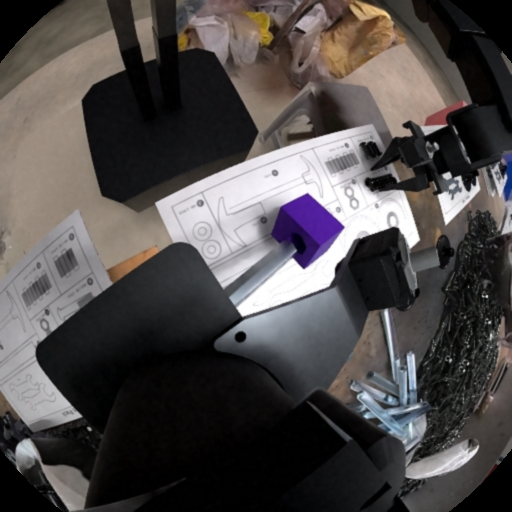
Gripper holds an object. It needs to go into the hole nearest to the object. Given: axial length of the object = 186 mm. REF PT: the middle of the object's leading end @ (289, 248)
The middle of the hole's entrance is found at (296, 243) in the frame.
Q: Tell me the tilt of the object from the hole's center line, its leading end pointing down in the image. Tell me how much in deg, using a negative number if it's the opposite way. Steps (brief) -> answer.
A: Leading end at (289, 248)
50 mm back along its center line: (252, 280)
If it were straight, that would be at (247, 275)
The difference has a component of 5.9 px down in the image
At about 1.21 px/mm, that's 5.9 / 1.21 = 4.9 mm
Its rear end leans asin(4.9 / 50) = 6° that way, so its leading end points up in the image
=> -6
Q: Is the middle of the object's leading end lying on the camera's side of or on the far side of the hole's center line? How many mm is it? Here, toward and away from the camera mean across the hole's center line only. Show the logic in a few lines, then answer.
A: Leading end at (289, 248), hole at (296, 243)
Gap along the axis ≈ 4.6 mm
Pushed straight in, it lands at (292, 245)
Its miss has a component of 4.4 px away from the camera
Scale that way ≈ 0.63 px/mm
Offset = 4.4 / 0.63 = 7.0 mm
=> 7.0 mm to the far side
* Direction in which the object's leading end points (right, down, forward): [0.69, -0.54, 0.49]
